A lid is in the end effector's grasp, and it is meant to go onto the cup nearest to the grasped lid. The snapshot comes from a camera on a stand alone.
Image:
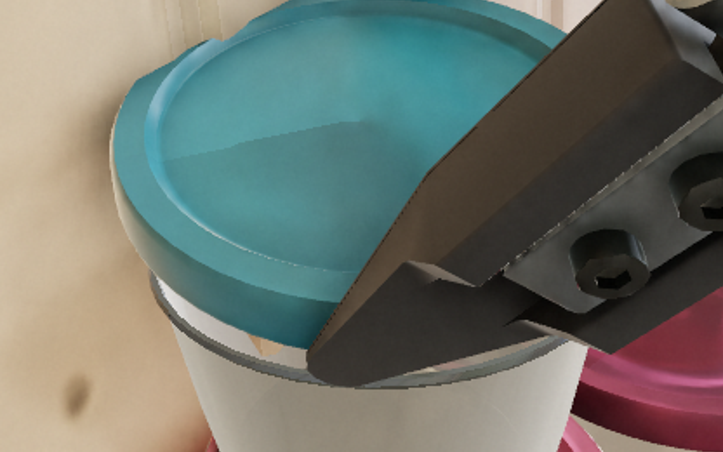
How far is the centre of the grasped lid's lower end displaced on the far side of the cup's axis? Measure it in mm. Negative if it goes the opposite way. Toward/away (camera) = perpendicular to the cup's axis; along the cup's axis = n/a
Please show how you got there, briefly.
Leading end at [359, 152], cup at [365, 235]
Gap along the axis ≈ 16.0 mm
Pushed straight on, it lands at [364, 237]
Its miss has a component of 1.5 px nearer to the camera
Scale that way ≈ 2.91 px/mm
Offset = 1.5 / 2.91 = 0.5 mm
Answer: -0.5

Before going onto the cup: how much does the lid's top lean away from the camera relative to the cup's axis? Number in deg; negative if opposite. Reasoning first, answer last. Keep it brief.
If it were straight, the lid would be seen about 66° from end-on
It's seen about 50° from end-on
Its top leans 66 - 50 = 16° nearer to the camera, so its leading end points further from the camera
Answer: -16

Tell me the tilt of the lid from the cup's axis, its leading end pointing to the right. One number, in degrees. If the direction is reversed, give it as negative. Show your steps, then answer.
Leading end at [359, 152]
10 mm back along its center line: [360, 103]
If it were straight, that would be at [356, 94]
The difference has a component of 3.7 px to the right
At about 6.53 px/mm, that's 3.7 / 6.53 = 0.6 mm
Its top leans asin(0.6 / 10) = 3° that way, so its leading end points to the left
Answer: -3

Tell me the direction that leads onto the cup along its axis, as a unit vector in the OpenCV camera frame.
[0.15, 0.90, 0.40]

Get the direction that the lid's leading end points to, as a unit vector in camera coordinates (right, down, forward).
[0.14, 0.75, 0.64]
